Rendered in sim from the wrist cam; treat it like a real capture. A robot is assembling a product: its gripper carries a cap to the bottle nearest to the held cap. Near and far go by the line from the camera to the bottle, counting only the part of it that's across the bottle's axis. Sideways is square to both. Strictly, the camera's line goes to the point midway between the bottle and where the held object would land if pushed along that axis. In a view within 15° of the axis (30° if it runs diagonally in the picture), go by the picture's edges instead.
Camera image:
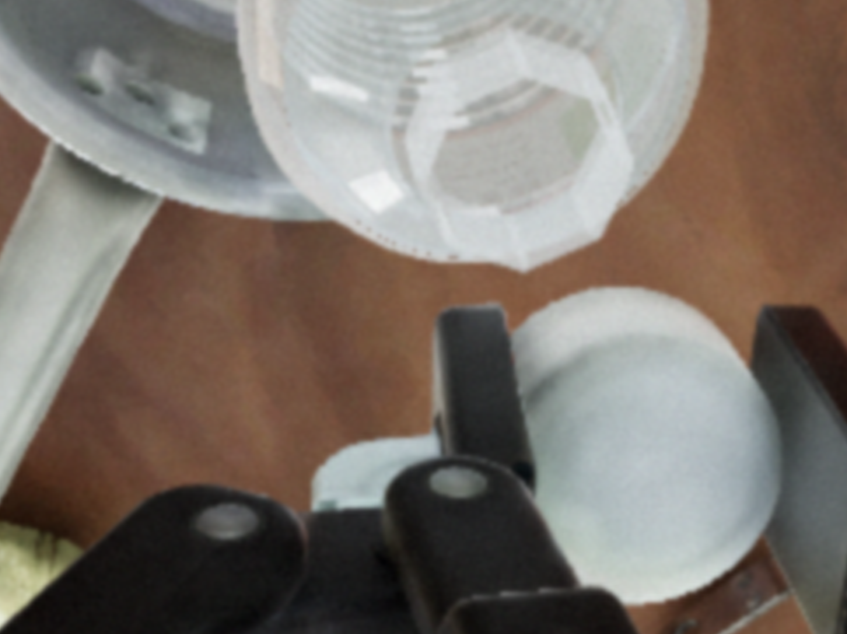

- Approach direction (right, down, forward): [-0.05, -0.49, 0.87]
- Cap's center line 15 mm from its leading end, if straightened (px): (640, 494)
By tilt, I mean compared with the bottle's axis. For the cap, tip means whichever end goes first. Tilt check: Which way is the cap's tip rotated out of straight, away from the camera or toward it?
The tip is rotated 11° away from the camera.
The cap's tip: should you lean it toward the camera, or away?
toward
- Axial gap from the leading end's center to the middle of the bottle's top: 16.7 mm
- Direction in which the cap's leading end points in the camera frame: [-0.01, -0.33, 0.95]
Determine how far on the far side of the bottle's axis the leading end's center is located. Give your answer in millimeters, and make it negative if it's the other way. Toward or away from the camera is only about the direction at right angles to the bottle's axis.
23.6
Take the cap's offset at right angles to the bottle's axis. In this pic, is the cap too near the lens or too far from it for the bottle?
Too far
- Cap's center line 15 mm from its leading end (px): (636, 470)
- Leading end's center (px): (611, 417)
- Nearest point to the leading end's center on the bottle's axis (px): (548, 234)
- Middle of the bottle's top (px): (524, 172)
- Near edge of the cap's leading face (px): (564, 296)
